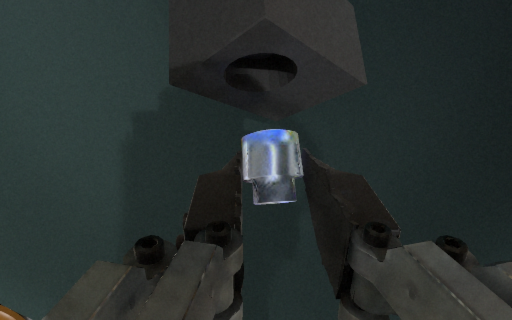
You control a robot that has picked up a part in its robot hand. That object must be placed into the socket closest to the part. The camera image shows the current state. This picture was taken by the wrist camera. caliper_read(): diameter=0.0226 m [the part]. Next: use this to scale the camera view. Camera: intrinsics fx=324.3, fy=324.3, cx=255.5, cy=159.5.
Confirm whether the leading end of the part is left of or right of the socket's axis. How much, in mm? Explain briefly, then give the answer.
Leading end at [269, 135], socket at [260, 74]
Gap along the axis ≈ 21.0 mm
Pushed straight in, it lands at [265, 86]
Its miss has a component of 3.5 px right
Scale that way ≈ 2.57 px/mm
Offset = 3.5 / 2.57 = 1.4 mm
Final answer: Right, 1.4 mm
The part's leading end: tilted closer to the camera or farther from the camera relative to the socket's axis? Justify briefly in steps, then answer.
Leading end at [269, 135]
20 mm back along its center line: [273, 186]
If it were straight, that would be at [274, 185]
The difference has a component of 0.8 px farther from the camera
At about 0.48 px/mm, that's 0.8 / 0.48 = 1.7 mm
Its back end leans asin(1.7 / 20) = 5° that way, so its leading end points closer to the camera
Final answer: Closer
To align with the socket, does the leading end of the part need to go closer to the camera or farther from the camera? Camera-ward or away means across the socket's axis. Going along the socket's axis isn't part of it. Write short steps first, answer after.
Leading end at [269, 135], socket at [260, 74]
Gap along the axis ≈ 21.0 mm
Pushed straight in, it lands at [265, 86]
Its miss has a component of 12.0 px farther from the camera
Scale that way ≈ 1.27 px/mm
Offset = 12.0 / 1.27 = 9.4 mm
Final answer: Closer
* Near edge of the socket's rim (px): [258, 53]
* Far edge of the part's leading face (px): [269, 141]
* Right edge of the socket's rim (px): [297, 70]
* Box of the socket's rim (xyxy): [223, 53, 297, 91]
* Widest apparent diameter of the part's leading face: 57 px
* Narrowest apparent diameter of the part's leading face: 14 px
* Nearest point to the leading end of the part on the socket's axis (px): [265, 126]
